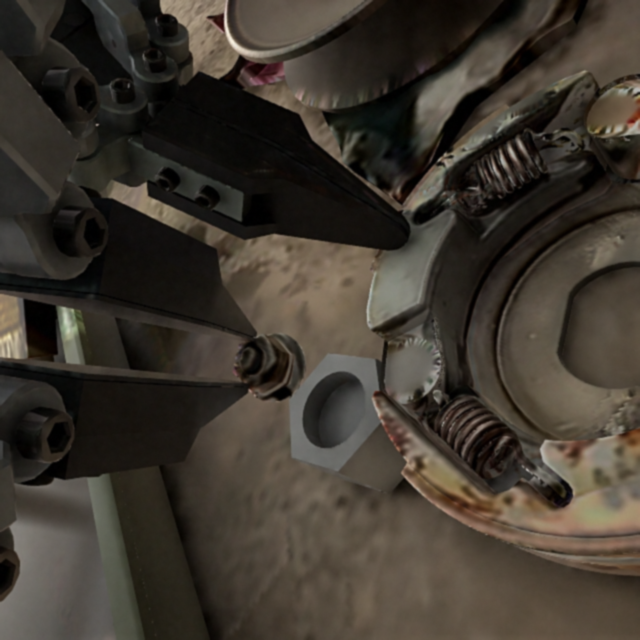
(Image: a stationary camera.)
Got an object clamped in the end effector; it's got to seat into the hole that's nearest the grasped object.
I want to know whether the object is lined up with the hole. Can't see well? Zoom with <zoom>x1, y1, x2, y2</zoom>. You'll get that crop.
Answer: <zoom>210, 290, 440, 520</zoom>
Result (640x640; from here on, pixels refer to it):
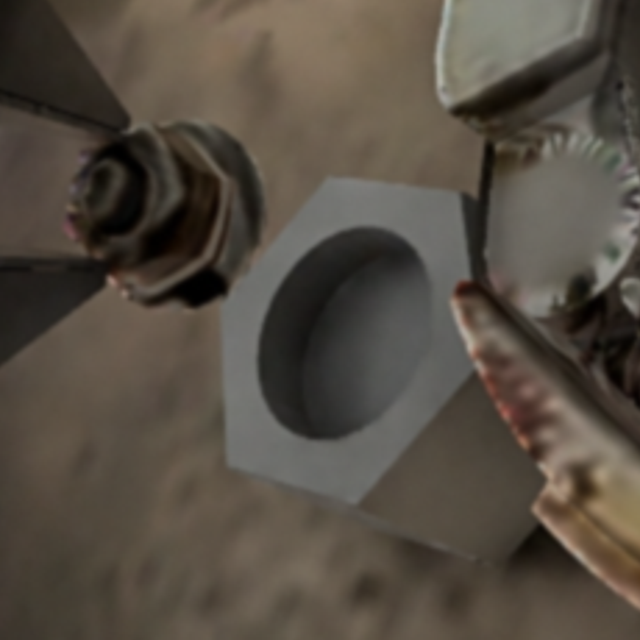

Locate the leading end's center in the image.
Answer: [181, 216]

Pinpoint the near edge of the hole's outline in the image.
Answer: [416, 370]

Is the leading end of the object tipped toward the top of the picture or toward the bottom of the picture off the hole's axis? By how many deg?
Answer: 5° up

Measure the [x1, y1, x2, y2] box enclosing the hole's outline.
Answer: [257, 226, 431, 439]

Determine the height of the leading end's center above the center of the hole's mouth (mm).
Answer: 22.6

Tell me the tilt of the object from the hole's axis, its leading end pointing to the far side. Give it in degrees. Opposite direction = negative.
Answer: 21

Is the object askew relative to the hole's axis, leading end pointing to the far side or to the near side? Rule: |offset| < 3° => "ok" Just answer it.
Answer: far side

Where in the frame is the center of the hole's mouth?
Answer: [341, 331]

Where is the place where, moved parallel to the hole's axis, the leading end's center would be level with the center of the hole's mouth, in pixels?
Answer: [366, 314]
